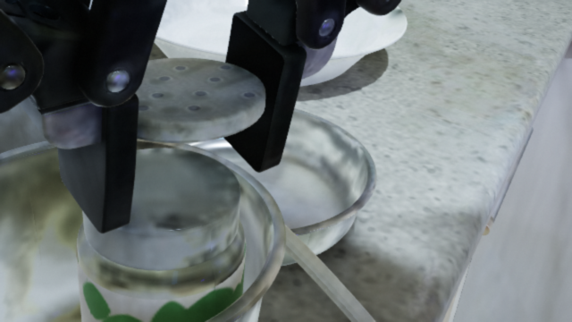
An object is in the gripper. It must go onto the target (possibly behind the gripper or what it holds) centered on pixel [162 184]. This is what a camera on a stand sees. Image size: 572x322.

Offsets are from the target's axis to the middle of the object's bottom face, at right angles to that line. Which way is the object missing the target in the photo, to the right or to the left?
It's missing it to the right.
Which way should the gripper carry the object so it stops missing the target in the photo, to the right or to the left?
It should carry it to the left.
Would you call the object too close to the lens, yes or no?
Yes
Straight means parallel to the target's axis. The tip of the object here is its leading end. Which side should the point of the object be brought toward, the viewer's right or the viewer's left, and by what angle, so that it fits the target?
The viewer's left, 3°
